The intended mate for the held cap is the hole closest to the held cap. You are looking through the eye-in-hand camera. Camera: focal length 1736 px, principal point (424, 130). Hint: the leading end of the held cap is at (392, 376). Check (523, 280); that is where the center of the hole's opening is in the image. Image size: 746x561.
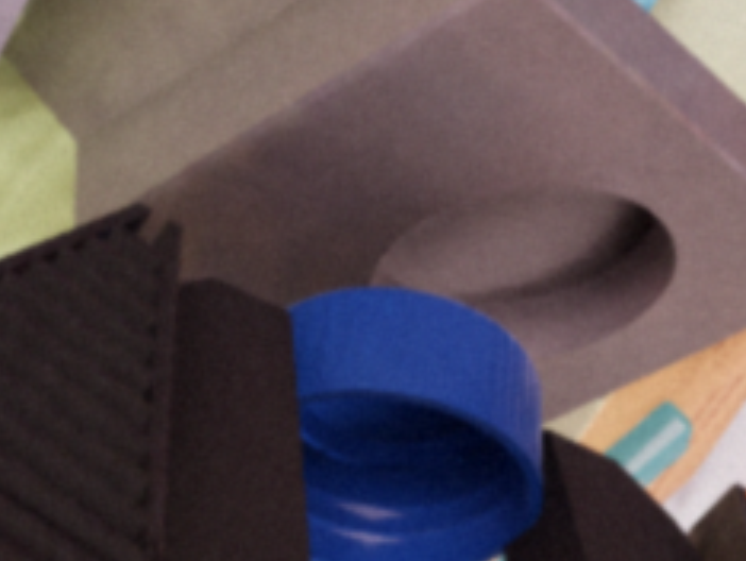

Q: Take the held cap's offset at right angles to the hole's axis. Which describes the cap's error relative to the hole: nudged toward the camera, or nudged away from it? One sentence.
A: It's nudged toward the camera.

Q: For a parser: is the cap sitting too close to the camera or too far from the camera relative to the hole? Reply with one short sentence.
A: It is too close to the camera.

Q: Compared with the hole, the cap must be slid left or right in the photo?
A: Right

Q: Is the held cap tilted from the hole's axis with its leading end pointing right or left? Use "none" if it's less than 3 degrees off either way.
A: right

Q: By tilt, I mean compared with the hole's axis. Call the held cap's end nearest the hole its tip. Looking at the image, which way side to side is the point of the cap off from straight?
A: Right

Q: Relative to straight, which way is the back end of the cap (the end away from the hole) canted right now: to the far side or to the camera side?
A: Camera side
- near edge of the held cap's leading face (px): (376, 278)
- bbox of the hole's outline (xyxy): [370, 186, 676, 362]
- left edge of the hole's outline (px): (371, 302)
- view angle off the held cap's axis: 52 degrees
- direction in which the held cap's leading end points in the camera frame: [0.08, -0.69, 0.72]
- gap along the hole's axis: 11.8 mm
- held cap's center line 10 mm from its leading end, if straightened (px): (401, 462)
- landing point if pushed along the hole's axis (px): (381, 283)
